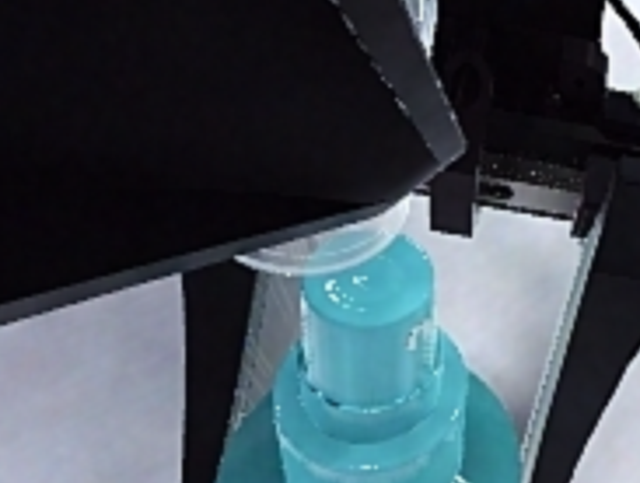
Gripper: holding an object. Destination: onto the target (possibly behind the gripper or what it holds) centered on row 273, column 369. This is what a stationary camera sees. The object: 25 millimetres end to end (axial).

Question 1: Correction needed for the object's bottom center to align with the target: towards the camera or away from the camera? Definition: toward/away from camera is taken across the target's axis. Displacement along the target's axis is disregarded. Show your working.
Bottom at [306, 191], target at [369, 273]
Gap along the axis ≈ 10.4 mm
Pushed straight on, it lands at [315, 259]
Its miss has a component of 19.7 px away from the camera
Scale that way ≈ 6.68 px/mm
Offset = 19.7 / 6.68 = 2.9 mm
=> towards

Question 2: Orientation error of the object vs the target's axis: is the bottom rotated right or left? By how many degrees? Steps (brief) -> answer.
Bottom at [306, 191]
10 mm back along its center line: [307, 121]
If it were straight, that would be at [295, 112]
The difference has a component of 11.3 px right
At about 11.7 px/mm, that's 11.3 / 11.7 = 1.0 mm
Its top leans asin(1.0 / 10) = 6° that way, so its bottom points left
=> left, 6 deg

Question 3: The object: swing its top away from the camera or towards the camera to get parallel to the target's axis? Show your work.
Bottom at [306, 191]
10 mm back along its center line: [307, 121]
If it were straight, that would be at [295, 112]
The difference has a component of 8.5 px towards the camera
At about 6.6 px/mm, that's 8.5 / 6.6 = 1.3 mm
Its top leans asin(1.3 / 10) = 7° that way, so its bottom points away from the camera
=> away

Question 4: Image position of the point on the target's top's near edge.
[376, 325]

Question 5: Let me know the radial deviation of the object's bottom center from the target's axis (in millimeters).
6.3 mm
